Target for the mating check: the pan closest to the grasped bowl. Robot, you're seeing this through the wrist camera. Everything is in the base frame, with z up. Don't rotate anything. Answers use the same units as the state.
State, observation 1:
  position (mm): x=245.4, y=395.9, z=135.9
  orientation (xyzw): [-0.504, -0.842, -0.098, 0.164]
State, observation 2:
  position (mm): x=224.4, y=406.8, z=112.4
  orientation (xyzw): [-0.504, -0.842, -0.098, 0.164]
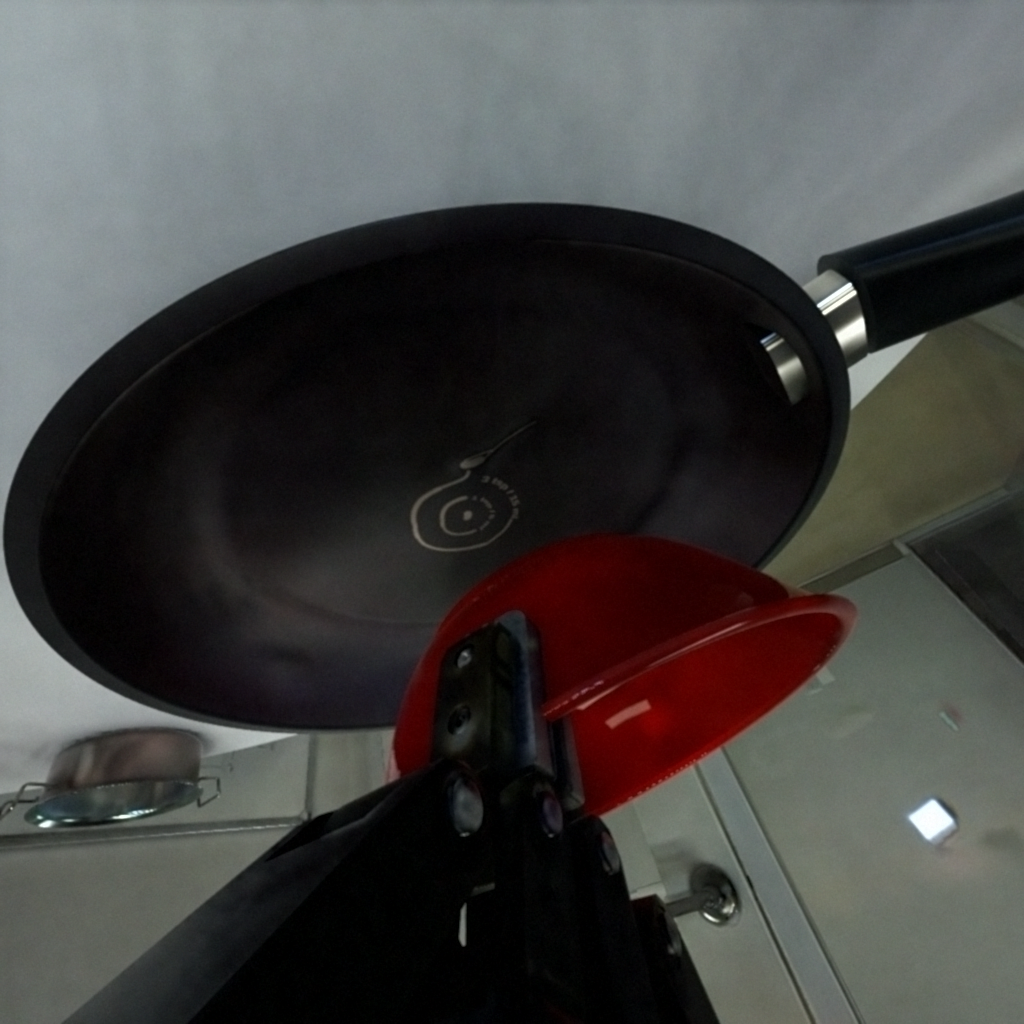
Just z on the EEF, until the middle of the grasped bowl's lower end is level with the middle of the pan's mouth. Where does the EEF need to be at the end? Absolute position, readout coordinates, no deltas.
x=224.4, y=406.8, z=88.9

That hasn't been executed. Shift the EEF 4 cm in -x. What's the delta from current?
x=-40.0, y=0.0, z=0.0

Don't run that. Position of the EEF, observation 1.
x=245.4, y=395.9, z=135.9
